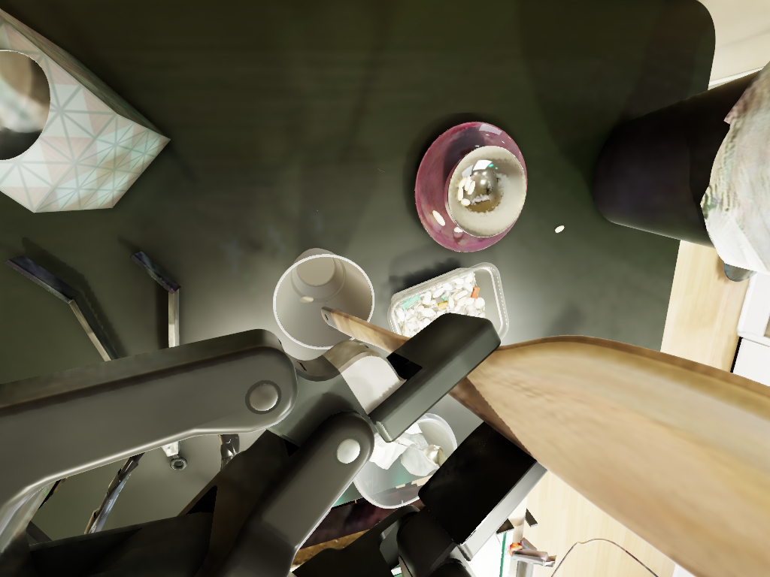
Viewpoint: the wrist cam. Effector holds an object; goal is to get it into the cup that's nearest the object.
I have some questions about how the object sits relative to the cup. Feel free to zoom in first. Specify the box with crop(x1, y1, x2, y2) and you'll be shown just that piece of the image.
crop(250, 220, 440, 410)
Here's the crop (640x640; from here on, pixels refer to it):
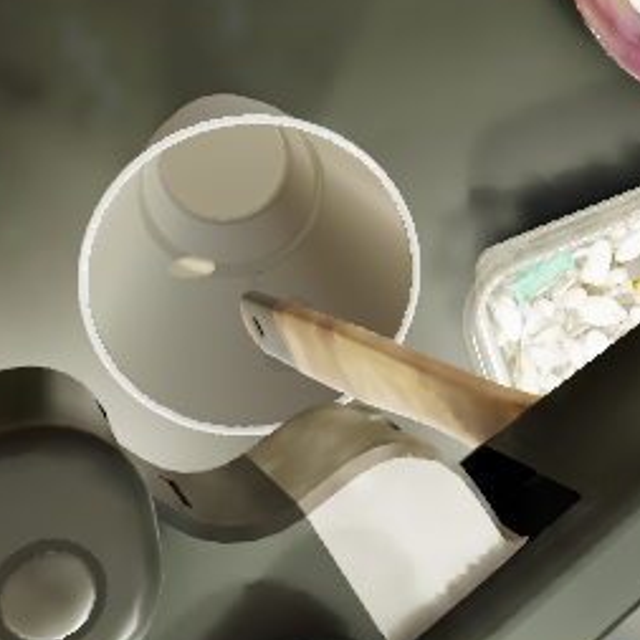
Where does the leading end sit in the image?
[255, 321]
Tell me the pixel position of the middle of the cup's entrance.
[256, 281]
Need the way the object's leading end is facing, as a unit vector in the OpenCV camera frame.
[-0.39, -0.03, 0.92]
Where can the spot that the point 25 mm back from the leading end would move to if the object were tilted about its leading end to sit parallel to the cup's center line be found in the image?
[264, 356]
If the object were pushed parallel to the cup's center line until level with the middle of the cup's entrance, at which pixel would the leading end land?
[250, 298]
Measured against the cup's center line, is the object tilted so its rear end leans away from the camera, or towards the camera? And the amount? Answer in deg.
12 degrees towards
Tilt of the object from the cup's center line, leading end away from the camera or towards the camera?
Away
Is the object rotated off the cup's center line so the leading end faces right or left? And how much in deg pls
11 degrees left
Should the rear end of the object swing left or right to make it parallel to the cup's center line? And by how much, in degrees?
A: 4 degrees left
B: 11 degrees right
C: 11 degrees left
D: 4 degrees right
C
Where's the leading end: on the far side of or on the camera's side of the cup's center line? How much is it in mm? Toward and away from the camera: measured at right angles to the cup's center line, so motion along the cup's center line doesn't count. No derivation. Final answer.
4 mm to the far side
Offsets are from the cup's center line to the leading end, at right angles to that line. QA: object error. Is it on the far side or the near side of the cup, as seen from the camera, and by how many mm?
Far side, 4 mm
